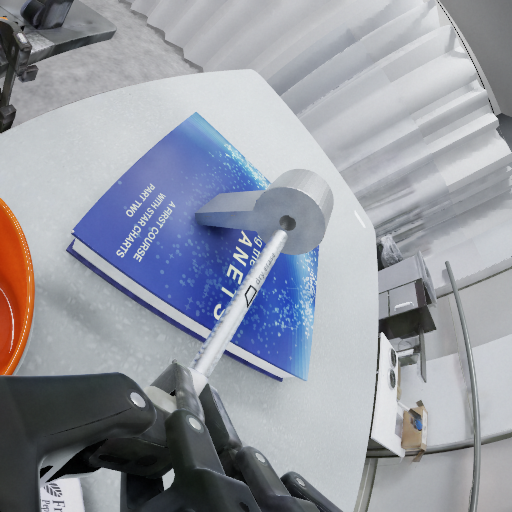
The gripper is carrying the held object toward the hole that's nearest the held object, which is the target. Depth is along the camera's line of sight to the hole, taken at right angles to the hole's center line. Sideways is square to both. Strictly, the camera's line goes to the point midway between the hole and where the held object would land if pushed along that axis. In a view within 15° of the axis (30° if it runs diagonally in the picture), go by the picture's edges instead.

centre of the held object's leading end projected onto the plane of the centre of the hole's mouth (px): (287, 223)
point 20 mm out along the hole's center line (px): (278, 237)
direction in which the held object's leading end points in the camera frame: [0.42, -0.65, 0.64]
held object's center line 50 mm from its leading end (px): (246, 294)
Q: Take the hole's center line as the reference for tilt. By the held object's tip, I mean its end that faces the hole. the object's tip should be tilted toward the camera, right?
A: no
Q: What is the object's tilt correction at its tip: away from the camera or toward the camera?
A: The tip needs 9° away from the camera.
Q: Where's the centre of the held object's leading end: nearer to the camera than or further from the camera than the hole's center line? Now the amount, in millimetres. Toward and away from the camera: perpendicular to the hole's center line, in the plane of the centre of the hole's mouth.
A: further, 0.6 mm
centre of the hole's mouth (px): (287, 223)
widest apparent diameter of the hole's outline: 17 px
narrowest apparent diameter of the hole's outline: 15 px
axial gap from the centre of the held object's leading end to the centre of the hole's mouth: 15.6 mm
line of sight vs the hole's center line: 32°
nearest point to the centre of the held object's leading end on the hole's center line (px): (280, 234)
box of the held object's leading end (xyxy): [273, 228, 288, 241]
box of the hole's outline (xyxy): [279, 215, 296, 230]
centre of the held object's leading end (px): (280, 235)
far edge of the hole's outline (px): (283, 229)
